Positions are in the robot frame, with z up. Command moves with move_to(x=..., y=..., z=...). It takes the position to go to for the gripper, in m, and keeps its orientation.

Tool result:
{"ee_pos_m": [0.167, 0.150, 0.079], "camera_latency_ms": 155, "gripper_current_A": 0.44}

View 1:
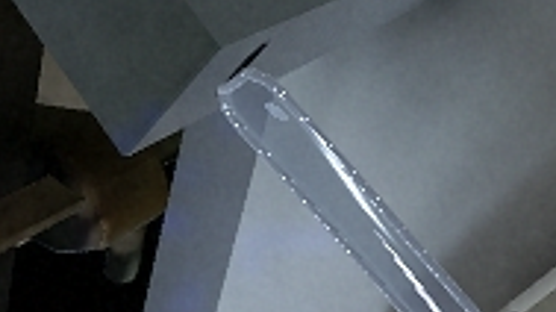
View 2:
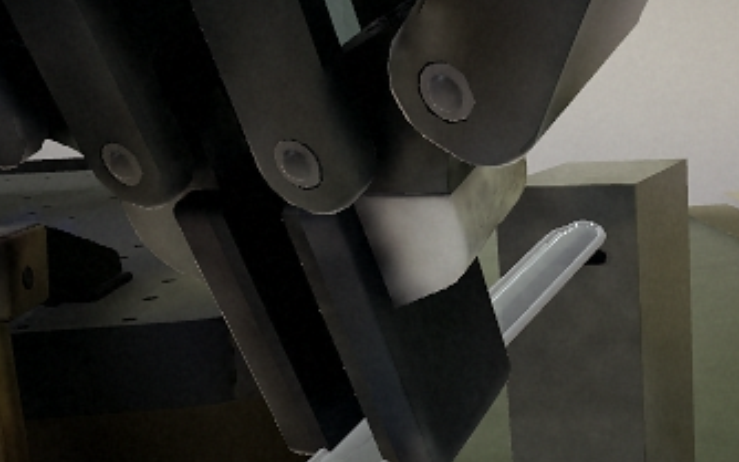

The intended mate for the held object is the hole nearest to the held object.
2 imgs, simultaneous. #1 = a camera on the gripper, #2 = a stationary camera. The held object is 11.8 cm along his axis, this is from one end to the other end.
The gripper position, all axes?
[0.167, 0.150, 0.079]

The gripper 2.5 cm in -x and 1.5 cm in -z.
move_to(x=0.142, y=0.150, z=0.064)
